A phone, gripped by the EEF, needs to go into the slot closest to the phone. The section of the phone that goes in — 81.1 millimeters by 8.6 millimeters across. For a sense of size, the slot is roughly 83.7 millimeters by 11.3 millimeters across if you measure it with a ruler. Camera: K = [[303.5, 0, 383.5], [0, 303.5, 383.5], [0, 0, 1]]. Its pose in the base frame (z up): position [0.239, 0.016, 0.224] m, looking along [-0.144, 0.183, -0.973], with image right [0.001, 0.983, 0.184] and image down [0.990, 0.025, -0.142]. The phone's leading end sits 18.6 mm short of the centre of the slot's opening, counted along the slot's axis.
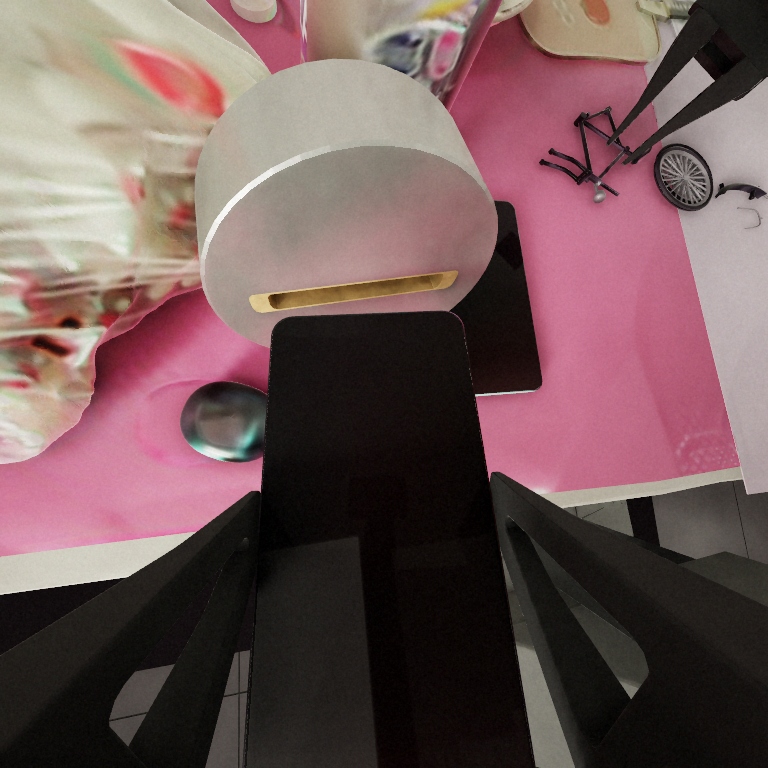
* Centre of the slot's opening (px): [360, 291]
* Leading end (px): [368, 316]
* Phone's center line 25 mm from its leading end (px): [371, 369]
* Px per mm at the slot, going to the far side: 1.3
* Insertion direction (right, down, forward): [-0.25, -0.92, 0.31]
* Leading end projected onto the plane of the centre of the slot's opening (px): [359, 281]
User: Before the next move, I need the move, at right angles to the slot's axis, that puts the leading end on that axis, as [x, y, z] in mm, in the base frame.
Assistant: [1.3, 1.4, -6.9]
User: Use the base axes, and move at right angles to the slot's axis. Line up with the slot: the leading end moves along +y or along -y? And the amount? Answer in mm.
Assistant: +y, 1 mm
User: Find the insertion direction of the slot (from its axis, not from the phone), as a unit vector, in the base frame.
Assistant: [-0.95, -0.21, -0.22]
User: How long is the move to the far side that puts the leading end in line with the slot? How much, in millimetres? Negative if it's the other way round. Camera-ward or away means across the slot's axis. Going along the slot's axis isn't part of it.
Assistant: 7
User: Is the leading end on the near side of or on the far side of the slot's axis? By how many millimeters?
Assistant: Near side, 7 mm
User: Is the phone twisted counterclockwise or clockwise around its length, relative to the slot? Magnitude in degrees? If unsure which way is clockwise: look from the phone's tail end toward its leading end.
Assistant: Counterclockwise, 7°
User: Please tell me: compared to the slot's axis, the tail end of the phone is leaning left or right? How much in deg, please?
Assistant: Left, 11°
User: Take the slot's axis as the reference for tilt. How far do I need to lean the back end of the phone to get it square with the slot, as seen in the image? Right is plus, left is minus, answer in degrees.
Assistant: 11°
